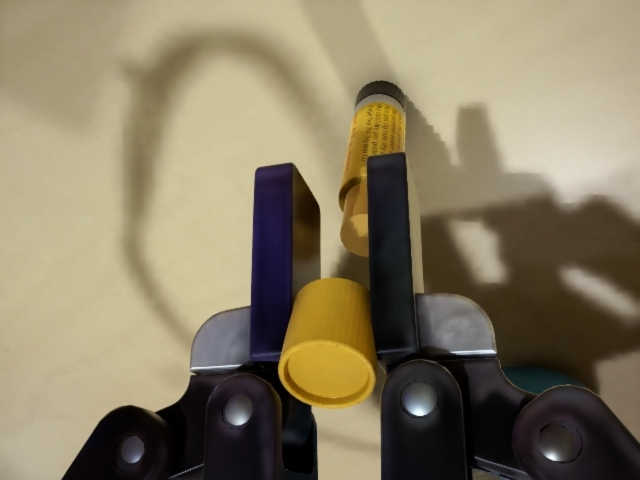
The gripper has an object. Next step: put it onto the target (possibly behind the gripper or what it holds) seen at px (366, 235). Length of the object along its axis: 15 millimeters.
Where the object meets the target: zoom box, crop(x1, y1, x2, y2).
crop(180, 140, 500, 460)
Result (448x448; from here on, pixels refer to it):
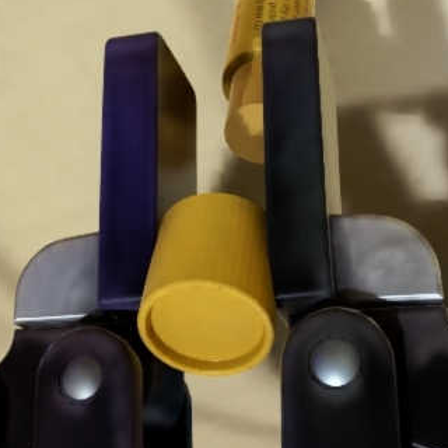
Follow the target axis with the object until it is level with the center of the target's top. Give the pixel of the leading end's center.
(240, 96)
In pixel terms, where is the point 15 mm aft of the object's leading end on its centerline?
(205, 330)
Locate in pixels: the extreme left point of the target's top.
(223, 129)
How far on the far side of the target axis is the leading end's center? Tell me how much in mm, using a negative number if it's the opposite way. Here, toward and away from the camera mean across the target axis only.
-6.5
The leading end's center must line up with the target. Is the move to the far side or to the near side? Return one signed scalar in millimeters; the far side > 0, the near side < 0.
6.5
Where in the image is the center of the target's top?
(261, 134)
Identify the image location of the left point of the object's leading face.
(158, 230)
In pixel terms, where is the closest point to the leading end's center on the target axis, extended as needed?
(245, 279)
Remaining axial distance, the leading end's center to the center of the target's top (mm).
30.9 mm
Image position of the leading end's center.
(220, 238)
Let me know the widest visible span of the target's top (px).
75 px
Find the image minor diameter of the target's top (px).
59 px
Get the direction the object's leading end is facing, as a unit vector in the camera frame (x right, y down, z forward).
[0.13, -0.59, 0.80]
